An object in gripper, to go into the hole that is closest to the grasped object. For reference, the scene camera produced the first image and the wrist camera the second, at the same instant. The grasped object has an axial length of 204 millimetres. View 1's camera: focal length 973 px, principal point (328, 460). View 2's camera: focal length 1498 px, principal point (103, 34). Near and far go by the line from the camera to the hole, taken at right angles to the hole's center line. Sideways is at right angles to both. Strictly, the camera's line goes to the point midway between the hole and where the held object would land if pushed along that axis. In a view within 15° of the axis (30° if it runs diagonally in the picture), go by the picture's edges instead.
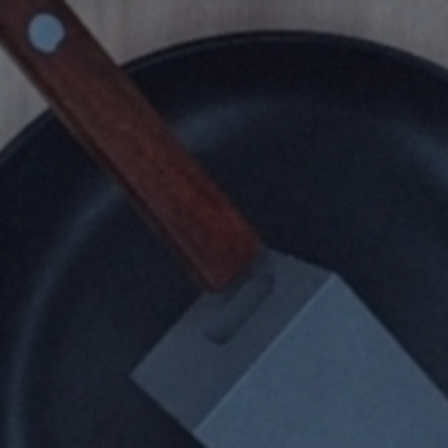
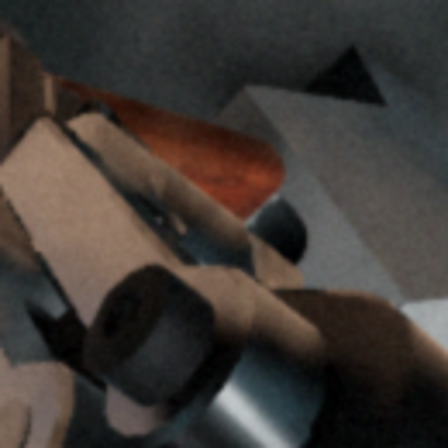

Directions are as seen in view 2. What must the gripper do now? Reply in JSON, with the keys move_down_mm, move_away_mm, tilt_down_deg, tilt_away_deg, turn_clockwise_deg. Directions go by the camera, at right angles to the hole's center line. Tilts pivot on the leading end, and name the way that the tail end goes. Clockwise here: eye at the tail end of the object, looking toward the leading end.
{"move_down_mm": 10.1, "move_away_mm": 0.1, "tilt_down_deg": 6, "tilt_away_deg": 2, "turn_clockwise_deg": 0}
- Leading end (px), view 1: (235, 269)
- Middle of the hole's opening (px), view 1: (240, 308)
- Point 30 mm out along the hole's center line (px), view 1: (145, 212)
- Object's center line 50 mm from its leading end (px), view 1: (82, 83)
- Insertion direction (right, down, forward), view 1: [0.60, 0.57, 0.57]
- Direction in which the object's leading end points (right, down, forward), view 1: [0.57, 0.65, 0.51]
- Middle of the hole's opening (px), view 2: (252, 249)
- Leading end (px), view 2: (242, 186)
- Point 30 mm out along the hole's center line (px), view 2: (156, 252)
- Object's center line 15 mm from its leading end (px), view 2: (198, 174)
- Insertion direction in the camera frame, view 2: [0.55, 0.10, 0.83]
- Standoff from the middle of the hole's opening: 4 mm
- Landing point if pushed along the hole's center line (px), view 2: (252, 186)
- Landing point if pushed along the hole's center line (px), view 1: (245, 280)

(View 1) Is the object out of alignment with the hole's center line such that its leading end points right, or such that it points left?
Left

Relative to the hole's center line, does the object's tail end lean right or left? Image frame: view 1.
Right

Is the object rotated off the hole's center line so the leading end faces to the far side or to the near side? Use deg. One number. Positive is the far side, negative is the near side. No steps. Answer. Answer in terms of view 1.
-4

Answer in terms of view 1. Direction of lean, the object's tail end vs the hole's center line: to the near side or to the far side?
Far side
